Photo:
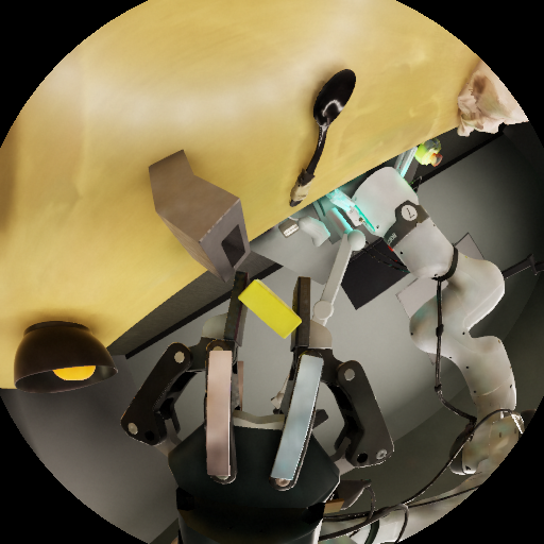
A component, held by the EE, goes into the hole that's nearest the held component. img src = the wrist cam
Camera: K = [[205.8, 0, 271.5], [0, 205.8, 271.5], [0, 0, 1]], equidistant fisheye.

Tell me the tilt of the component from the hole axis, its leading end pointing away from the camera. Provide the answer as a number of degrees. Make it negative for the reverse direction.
-8
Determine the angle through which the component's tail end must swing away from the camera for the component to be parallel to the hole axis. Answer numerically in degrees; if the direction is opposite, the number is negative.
-8
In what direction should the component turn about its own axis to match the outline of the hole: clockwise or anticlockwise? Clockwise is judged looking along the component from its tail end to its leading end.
clockwise
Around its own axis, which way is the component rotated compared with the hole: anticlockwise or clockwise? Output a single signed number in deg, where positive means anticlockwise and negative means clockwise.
14
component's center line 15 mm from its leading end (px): (270, 306)
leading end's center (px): (249, 286)
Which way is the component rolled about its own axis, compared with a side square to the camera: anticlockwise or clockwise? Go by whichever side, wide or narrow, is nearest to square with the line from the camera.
anticlockwise
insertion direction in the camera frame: [-0.82, -0.54, 0.19]
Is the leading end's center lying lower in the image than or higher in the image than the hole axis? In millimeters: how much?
12.6 mm lower
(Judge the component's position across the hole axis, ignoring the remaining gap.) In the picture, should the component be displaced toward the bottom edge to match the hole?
No
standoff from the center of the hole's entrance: 21.1 mm
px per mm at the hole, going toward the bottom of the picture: 1.8
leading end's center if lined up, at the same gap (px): (264, 268)
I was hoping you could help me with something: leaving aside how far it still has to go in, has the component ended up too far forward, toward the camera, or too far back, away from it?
forward
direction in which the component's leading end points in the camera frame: [-0.73, -0.68, 0.05]
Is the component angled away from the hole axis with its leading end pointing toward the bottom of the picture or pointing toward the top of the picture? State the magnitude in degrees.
9° up
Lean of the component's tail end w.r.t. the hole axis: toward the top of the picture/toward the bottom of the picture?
down
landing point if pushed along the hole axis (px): (218, 264)
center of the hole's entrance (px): (235, 248)
